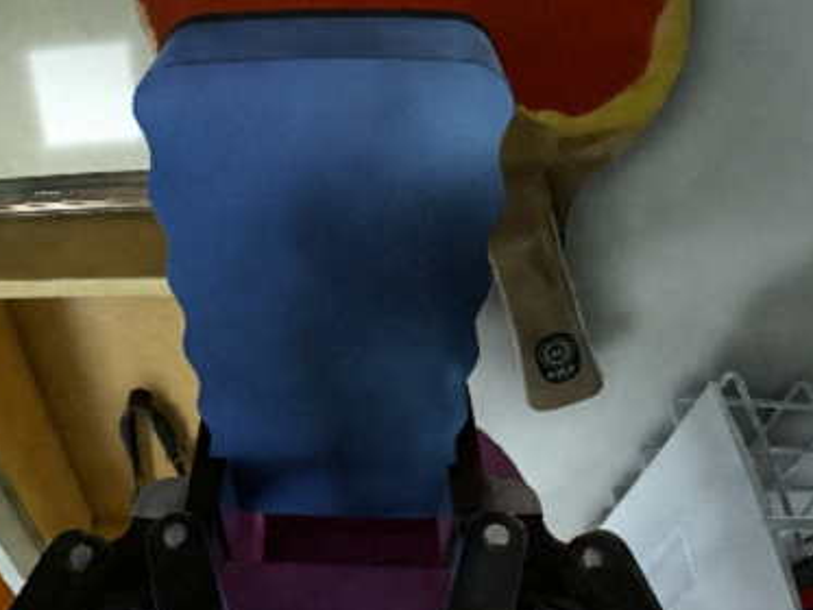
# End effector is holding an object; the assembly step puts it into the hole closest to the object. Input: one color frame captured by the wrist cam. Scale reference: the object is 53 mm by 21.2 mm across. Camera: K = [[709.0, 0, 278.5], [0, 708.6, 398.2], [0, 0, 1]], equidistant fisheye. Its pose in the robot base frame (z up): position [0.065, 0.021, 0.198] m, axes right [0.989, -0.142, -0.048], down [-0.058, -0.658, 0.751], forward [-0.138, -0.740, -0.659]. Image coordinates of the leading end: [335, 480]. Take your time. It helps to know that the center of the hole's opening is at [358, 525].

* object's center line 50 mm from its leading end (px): [332, 326]
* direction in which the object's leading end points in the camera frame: [0.07, 0.66, 0.75]
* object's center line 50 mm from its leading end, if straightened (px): [335, 326]
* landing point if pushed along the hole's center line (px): [335, 526]

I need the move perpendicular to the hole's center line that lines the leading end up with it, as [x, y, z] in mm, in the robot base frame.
[6.0, -0.5, -0.4]

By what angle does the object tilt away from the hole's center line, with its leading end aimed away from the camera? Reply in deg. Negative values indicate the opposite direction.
0.0

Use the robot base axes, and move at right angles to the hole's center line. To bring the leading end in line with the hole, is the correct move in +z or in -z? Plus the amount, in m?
0.000 m

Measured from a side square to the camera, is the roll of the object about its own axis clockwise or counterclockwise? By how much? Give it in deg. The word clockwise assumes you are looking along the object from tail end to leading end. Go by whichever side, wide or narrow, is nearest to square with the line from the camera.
clockwise, 3.7 degrees

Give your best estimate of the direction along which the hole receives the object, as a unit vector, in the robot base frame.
[-0.08, -1.00, 0.00]

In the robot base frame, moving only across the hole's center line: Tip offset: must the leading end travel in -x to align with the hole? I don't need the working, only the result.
no

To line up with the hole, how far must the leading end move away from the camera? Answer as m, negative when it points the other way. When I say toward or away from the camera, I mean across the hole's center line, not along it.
0.001

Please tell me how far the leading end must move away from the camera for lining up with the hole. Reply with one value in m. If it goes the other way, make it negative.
0.001
